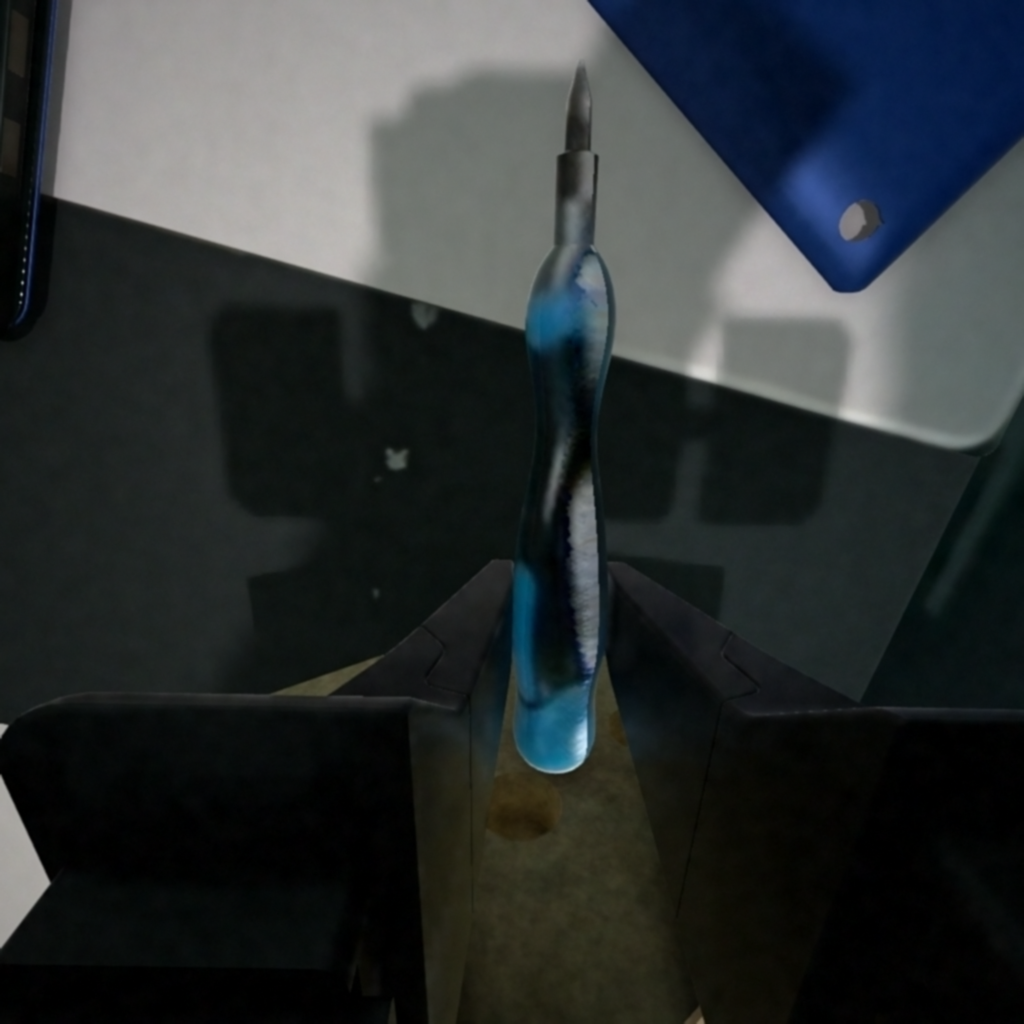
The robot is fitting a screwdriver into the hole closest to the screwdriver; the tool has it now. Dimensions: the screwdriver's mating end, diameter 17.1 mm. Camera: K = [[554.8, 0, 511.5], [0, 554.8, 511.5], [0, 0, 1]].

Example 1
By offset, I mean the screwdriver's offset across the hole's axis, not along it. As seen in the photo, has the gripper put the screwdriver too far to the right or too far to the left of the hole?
It has put it too far to the right.

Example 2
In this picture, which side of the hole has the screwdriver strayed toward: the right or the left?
It has strayed toward the right.

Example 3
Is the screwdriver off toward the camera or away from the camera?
away from the camera

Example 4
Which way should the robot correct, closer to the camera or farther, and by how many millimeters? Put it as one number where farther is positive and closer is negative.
-7.0 mm

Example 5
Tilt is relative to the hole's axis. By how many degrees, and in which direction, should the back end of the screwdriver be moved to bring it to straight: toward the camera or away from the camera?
4°, away from the camera

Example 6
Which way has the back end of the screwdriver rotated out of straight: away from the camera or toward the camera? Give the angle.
Toward the camera, 4°
